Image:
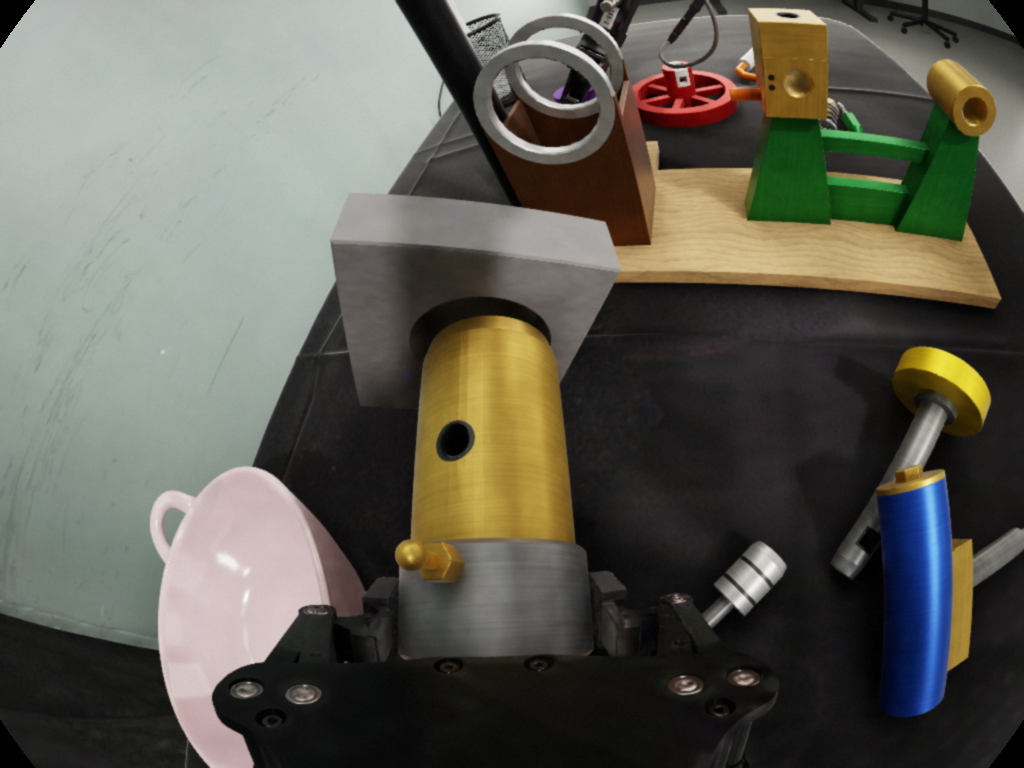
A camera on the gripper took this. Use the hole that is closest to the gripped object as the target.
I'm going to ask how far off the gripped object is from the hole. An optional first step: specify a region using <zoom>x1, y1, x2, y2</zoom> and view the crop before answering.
<zoom>220, 220, 710, 710</zoom>
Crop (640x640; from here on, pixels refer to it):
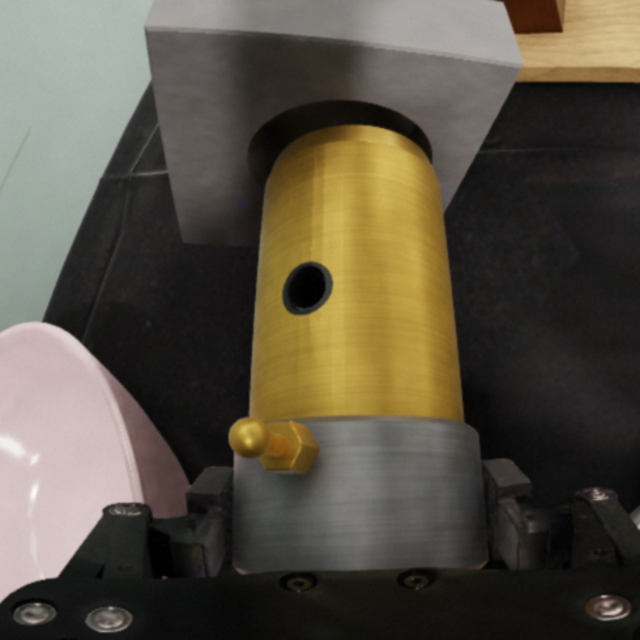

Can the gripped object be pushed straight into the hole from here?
Not yet. Shift the gripped object 3.6 mm to the left and 5.1 mm nearer to the camera. Then guide it straight in.

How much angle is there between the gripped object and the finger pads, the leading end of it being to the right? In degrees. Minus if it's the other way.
0

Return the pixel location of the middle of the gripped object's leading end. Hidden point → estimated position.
(352, 176)

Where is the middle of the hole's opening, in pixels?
(339, 164)

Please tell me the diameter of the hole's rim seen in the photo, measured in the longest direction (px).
186 px

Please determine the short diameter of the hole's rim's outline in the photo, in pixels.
112 px

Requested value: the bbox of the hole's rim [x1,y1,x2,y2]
[246, 100, 432, 212]

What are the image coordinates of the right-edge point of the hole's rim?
(431, 162)

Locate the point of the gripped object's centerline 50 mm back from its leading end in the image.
(354, 340)

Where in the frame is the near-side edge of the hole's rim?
(337, 99)

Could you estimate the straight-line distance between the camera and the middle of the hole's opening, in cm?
15.8 cm

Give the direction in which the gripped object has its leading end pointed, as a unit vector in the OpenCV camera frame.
[-0.04, -0.84, 0.54]

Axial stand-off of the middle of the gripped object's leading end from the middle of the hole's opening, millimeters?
1.0 mm

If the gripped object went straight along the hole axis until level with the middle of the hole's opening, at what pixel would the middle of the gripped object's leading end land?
(352, 174)

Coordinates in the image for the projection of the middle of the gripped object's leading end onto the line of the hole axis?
(339, 166)

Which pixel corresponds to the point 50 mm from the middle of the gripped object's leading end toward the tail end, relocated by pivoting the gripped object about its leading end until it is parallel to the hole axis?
(357, 341)
